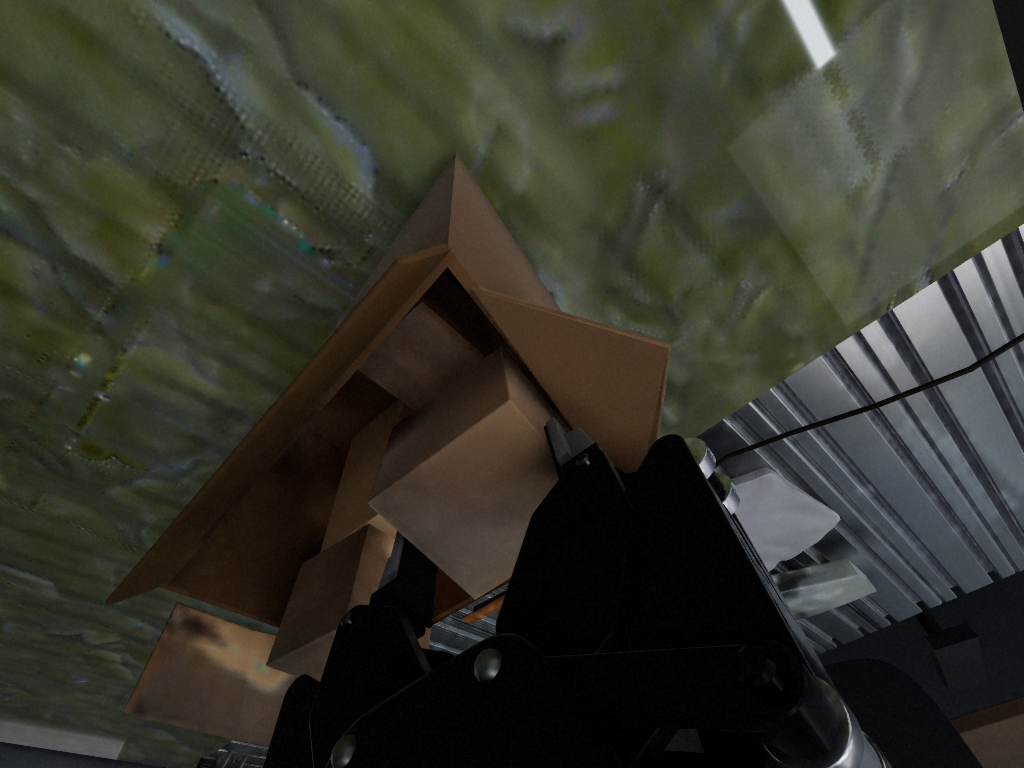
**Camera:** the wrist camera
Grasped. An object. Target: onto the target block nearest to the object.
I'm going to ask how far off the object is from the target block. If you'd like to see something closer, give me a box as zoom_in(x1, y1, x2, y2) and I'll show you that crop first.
zoom_in(200, 220, 630, 650)
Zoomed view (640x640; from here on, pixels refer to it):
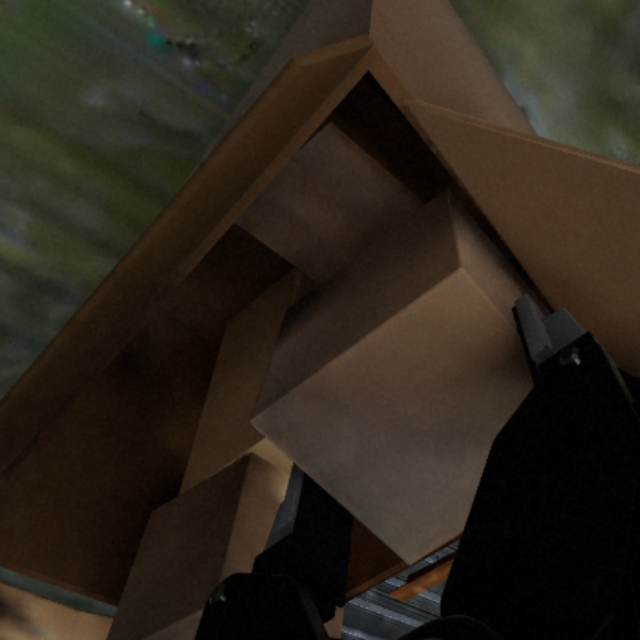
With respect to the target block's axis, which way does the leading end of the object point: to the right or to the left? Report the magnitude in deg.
right, 1 degree
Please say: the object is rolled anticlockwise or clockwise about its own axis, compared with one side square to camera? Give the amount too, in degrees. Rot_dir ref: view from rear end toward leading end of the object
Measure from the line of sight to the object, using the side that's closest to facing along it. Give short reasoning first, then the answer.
Across its leading end, its midline runs from (350, 372) to (507, 259)
Square to the camera, that would run from (325, 324) to (526, 311)
So it's rolled about 36° anticlockwise
=> anticlockwise, 36 degrees
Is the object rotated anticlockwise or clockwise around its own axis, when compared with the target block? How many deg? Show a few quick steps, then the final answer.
Across its leading end, its midline runs from (350, 372) to (507, 259)
Matched to the target block, that would run from (356, 378) to (501, 253)
So it's rolled about 5° clockwise
=> clockwise, 5 degrees
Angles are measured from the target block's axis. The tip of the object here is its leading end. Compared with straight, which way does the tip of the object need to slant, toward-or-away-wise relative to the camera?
Toward the camera
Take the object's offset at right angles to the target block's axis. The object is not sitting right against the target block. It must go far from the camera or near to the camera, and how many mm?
Far from the camera, by 8.1 mm.
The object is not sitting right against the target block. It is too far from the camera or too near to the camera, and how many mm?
Too near to the camera, by 8.1 mm.
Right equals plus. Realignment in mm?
-32.8 mm
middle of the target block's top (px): (332, 215)
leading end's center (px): (426, 317)
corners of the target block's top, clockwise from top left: (223, 217), (330, 119), (438, 214), (333, 296)
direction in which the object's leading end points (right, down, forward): [-0.08, -0.38, 0.92]
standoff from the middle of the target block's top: 64.2 mm
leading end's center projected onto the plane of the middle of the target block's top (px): (420, 201)
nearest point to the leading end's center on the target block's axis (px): (316, 334)
